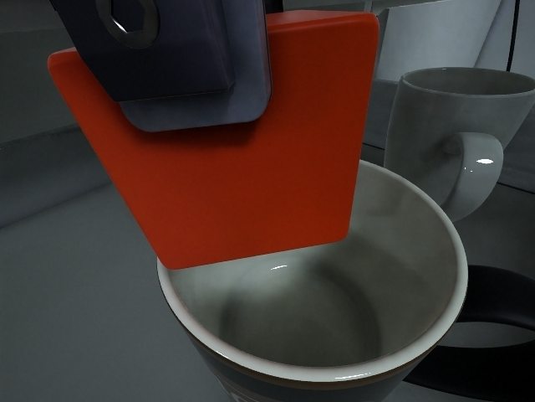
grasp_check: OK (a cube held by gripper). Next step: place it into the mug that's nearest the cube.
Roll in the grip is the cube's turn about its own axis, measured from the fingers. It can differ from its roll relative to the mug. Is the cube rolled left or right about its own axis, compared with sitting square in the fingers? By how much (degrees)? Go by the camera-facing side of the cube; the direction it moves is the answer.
right, 14 deg
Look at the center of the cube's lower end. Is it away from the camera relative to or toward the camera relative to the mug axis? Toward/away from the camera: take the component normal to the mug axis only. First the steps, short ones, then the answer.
Bottom at [250, 201], mug at [300, 215]
Gap along the axis ≈ 1.7 mm
Pushed straight in, it lands at [250, 205]
Its miss has a component of 12.2 px away from the camera
Scale that way ≈ 1.95 px/mm
Offset = 12.2 / 1.95 = 6.3 mm
Final answer: away
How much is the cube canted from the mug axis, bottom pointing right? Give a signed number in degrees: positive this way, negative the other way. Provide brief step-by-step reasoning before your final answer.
Bottom at [250, 201]
20 mm back along its center line: [240, 148]
If it were straight, that would be at [243, 148]
The difference has a component of 2.8 px left
At about 3.41 px/mm, that's 2.8 / 3.41 = 0.8 mm
Its tail end leans asin(0.8 / 20) = 2° that way, so its bottom points right
Final answer: 2
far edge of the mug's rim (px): [289, 153]
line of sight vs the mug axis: 48 deg
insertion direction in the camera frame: [0.06, 0.78, 0.63]
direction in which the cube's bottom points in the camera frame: [0.10, 0.77, 0.63]
